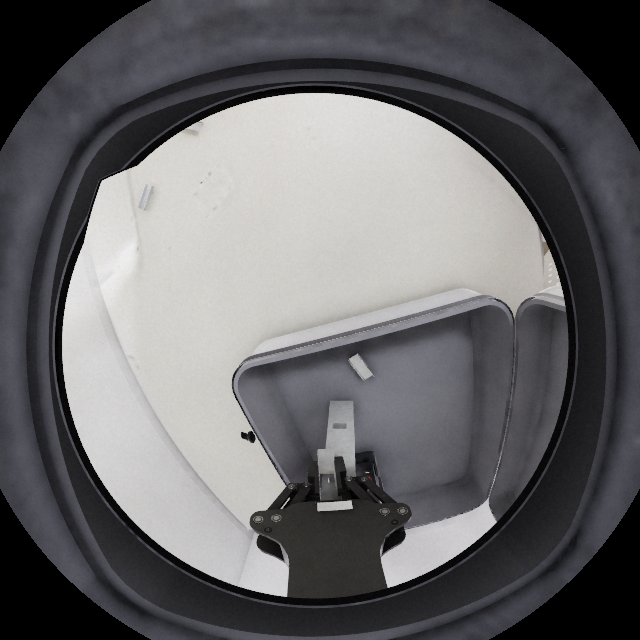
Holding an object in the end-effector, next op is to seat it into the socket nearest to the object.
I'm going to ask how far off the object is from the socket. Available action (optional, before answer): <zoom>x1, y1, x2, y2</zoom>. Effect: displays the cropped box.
<zoom>300, 410, 400, 510</zoom>
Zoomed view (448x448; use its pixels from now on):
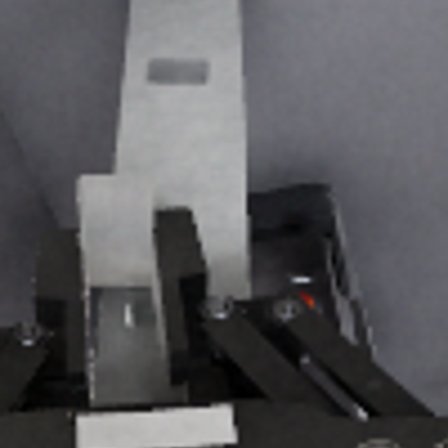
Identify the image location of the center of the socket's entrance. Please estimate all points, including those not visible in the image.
(167, 308)
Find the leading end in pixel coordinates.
(120, 297)
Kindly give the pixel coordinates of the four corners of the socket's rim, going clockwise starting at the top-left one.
(129, 290), (206, 291), (206, 326), (126, 324)
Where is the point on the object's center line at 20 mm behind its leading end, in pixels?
(116, 231)
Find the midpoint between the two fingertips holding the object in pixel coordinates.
(116, 243)
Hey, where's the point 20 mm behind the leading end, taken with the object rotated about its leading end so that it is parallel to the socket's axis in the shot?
(117, 231)
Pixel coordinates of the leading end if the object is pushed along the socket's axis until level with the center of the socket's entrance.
(120, 302)
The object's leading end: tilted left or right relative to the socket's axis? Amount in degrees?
0°
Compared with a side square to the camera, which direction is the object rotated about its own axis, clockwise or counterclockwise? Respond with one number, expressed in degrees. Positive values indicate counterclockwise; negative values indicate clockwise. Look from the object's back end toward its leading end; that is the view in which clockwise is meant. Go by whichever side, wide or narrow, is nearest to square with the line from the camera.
-4
